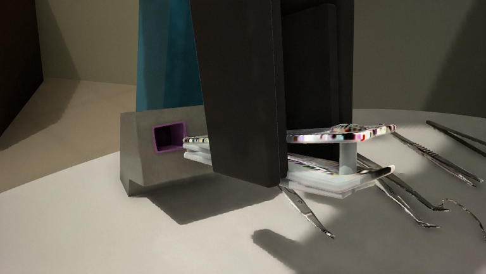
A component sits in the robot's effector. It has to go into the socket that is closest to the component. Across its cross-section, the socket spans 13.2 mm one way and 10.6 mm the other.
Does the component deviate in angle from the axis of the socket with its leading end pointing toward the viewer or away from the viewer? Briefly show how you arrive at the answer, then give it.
If it were straight, the component would be seen about 24° from end-on
It's seen about 30° from end-on
Its rear end leans 30 - 24 = 6° away from the viewer, so its leading end points toward the viewer
So: Toward
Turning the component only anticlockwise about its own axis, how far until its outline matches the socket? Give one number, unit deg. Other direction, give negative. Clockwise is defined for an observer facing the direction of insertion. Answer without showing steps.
3
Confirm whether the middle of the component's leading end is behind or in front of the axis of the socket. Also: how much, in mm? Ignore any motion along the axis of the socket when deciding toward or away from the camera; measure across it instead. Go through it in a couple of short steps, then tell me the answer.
Leading end at [188, 145], socket at [170, 136]
Gap along the axis ≈ 18.8 mm
Pushed straight in, it lands at [170, 143]
Its miss has a component of 1.4 px away from the viewer
Scale that way ≈ 2.24 px/mm
Offset = 1.4 / 2.24 = 0.6 mm
So: 0.6 mm behind
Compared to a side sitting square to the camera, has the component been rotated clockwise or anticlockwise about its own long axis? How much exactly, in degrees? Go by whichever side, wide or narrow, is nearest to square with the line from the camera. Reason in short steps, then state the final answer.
Across its leading end, its midline runs from [188, 135] to [189, 155]
Square to the camera, that would run from [190, 135] to [187, 155]
So it's rolled about 11° anticlockwise
So: 11 degrees anticlockwise
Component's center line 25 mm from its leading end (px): [227, 149]
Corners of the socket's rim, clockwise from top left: [153, 126], [183, 122], [185, 146], [156, 151]
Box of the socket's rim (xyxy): [153, 122, 185, 151]
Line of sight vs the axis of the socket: 21 degrees
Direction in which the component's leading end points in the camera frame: [-0.62, -0.03, 0.78]
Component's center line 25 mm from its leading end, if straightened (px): [221, 149]
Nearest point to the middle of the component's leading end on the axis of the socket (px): [188, 138]
